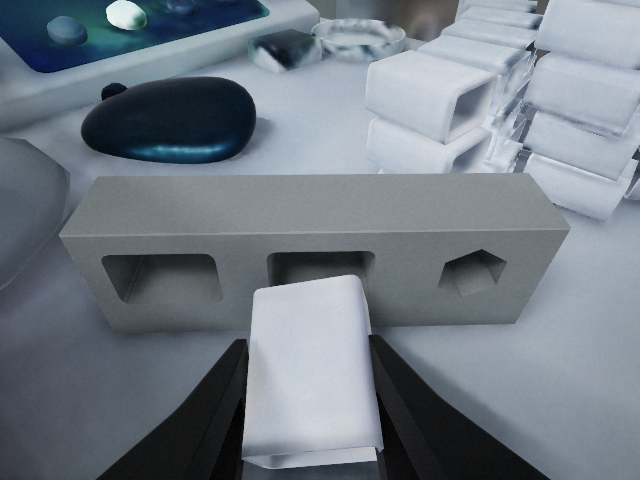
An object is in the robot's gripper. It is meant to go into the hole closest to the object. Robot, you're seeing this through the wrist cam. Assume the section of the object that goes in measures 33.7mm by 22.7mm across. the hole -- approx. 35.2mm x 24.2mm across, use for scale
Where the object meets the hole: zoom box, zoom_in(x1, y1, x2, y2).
zoom_in(130, 110, 500, 480)
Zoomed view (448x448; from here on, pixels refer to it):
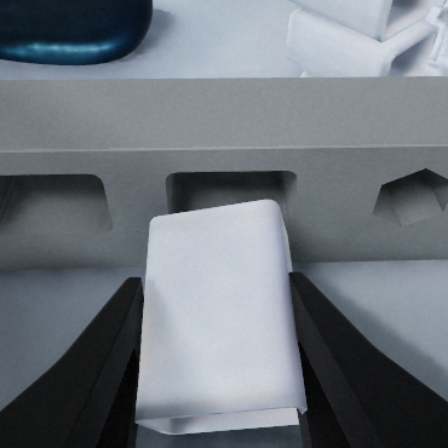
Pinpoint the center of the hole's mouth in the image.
(231, 202)
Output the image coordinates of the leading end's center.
(221, 226)
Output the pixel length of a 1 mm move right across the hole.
3.6
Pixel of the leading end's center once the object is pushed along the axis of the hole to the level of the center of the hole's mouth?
(220, 204)
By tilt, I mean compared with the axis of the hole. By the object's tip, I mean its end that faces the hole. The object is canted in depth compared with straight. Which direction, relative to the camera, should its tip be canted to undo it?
Away from the camera
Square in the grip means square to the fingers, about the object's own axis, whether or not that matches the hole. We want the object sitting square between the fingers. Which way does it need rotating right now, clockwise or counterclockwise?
It needs rotating clockwise, by 14.4°.
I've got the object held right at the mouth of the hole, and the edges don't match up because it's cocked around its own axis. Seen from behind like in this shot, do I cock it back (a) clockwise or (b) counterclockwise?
a
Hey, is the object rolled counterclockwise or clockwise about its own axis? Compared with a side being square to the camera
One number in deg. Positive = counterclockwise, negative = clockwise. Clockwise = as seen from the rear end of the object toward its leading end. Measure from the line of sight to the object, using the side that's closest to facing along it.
12.8
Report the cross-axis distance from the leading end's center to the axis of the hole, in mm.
3.1 mm
